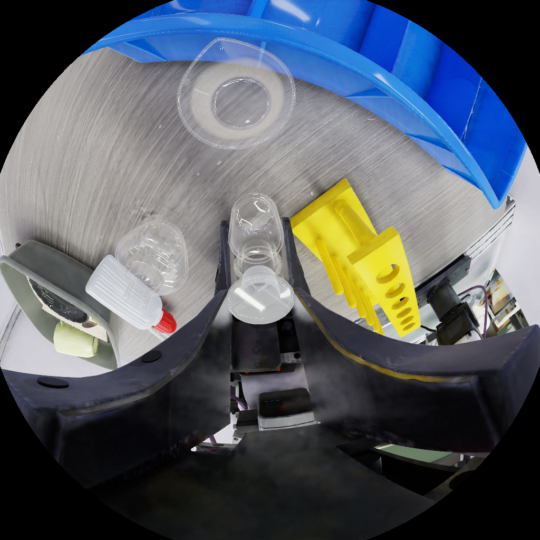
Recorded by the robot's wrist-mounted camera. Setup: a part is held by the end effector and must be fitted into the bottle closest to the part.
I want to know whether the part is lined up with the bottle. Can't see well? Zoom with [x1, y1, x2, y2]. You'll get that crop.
[230, 250, 330, 350]
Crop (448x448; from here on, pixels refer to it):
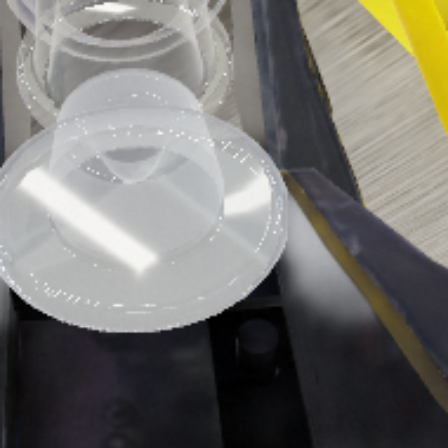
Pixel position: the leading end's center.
[130, 129]
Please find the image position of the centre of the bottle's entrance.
[125, 81]
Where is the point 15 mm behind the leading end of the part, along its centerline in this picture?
[135, 200]
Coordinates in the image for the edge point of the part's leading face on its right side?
[204, 123]
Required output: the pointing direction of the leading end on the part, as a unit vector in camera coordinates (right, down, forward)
[-0.09, -0.59, 0.80]
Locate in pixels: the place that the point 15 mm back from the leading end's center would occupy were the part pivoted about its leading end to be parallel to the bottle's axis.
[136, 212]
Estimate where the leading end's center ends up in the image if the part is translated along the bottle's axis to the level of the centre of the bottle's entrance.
[126, 81]
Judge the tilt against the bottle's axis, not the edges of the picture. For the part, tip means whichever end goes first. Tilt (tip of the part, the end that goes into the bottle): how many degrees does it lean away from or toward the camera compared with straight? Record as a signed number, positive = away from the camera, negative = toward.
9°
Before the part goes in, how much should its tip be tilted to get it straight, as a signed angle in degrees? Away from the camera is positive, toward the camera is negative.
-9°
